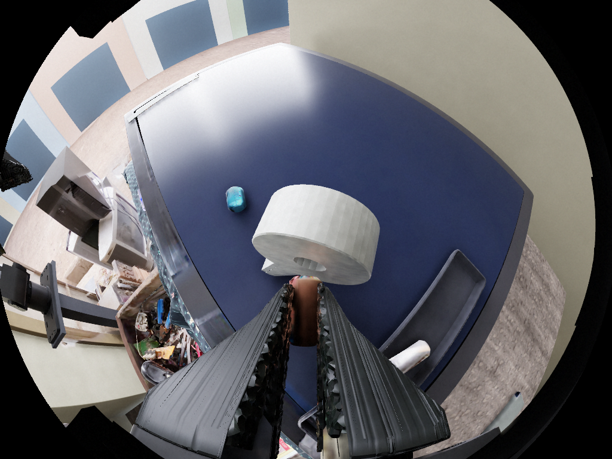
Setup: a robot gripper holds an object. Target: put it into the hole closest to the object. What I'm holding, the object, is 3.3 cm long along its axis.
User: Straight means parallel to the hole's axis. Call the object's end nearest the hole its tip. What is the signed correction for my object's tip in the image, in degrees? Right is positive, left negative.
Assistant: 15°

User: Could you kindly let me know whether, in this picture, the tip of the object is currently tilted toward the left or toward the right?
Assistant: The tip is tilted toward the left.
